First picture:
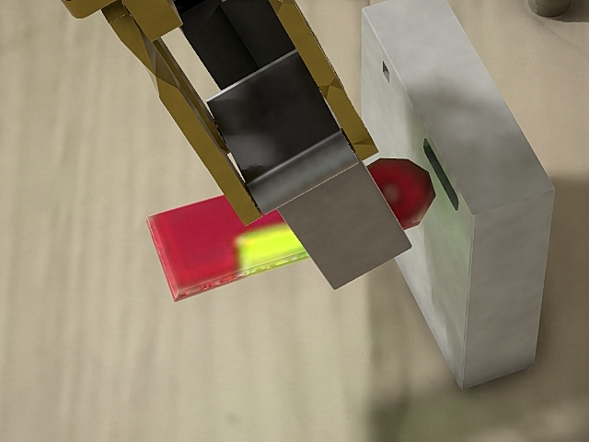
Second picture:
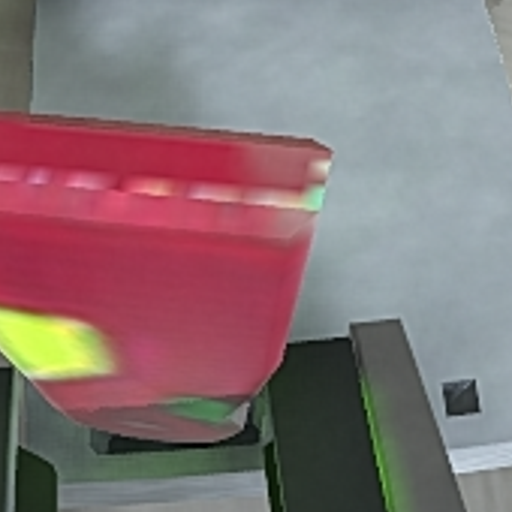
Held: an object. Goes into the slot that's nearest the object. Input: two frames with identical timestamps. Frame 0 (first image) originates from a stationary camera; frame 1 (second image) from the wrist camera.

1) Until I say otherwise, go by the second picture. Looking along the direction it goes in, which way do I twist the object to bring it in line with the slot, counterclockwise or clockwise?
Twist it 10° counterclockwise.
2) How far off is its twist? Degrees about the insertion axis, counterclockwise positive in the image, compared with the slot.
-10
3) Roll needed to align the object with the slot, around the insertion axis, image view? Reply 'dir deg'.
ccw 10
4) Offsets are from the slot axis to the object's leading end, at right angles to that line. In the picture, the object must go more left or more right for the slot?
More right
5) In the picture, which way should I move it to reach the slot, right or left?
right
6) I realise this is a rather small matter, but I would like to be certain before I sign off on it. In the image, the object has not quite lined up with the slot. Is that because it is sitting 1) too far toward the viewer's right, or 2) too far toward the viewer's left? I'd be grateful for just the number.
2
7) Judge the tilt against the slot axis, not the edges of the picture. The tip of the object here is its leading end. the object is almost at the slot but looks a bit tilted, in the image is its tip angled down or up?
its tip is angled up.
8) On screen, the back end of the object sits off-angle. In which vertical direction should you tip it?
Up
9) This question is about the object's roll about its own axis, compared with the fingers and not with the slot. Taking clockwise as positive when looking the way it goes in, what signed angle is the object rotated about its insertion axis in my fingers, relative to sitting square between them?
11°
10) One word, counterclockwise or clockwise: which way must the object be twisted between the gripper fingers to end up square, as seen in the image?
counterclockwise
